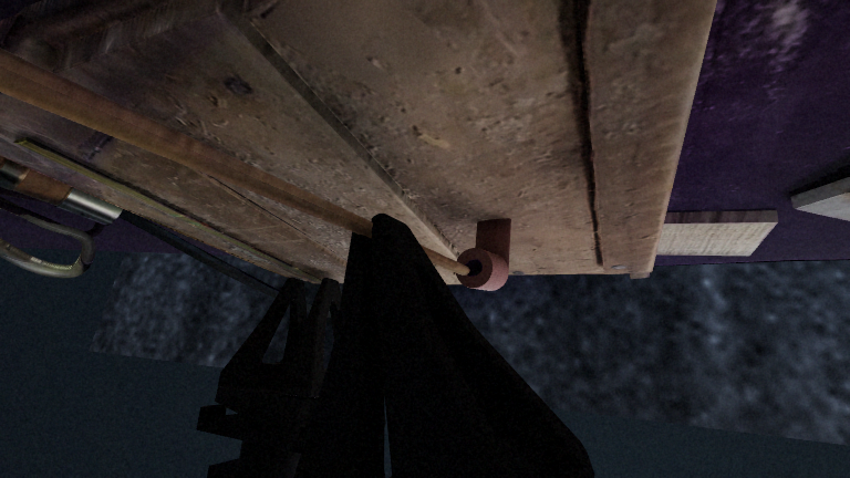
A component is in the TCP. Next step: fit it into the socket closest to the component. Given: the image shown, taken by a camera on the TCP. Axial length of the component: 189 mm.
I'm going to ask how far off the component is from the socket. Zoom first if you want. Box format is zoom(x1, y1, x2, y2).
zoom(390, 220, 510, 340)
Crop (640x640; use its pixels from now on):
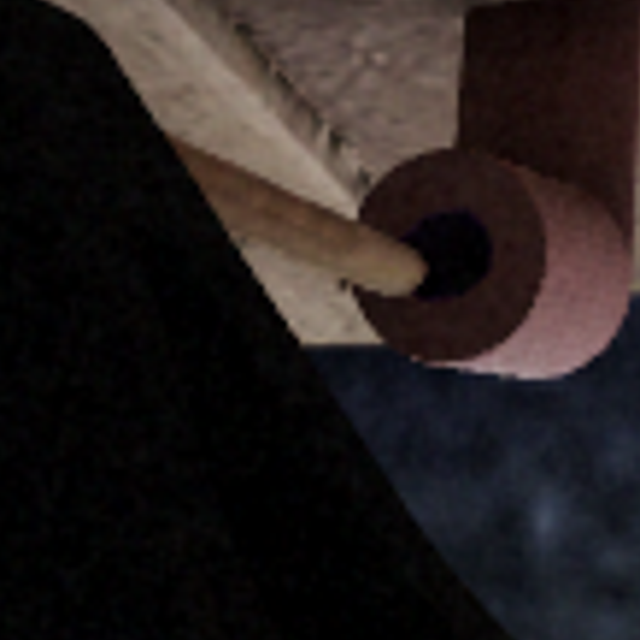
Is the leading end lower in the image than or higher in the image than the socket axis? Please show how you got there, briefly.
Leading end at [399, 272], socket at [444, 255]
Gap along the axis ≈ 5.9 mm
Pushed straight in, it lands at [429, 278]
Its miss has a component of 26.5 px down in the image
Scale that way ≈ 13.27 px/mm
Offset = 26.5 / 13.27 = 2.0 mm
Answer: Lower
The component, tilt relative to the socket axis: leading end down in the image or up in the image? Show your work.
Leading end at [399, 272]
30 mm back along its center line: [230, 198]
If it were straight, that would be at [213, 230]
The difference has a component of 35.3 px up in the image
At about 16.21 px/mm, that's 35.3 / 16.21 = 2.2 mm
Its rear end leans asin(2.2 / 30) = 4° that way, so its leading end points down in the image
Answer: Down
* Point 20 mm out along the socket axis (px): [336, 228]
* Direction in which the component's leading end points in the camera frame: [0.43, 0.22, 0.87]
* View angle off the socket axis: 22°
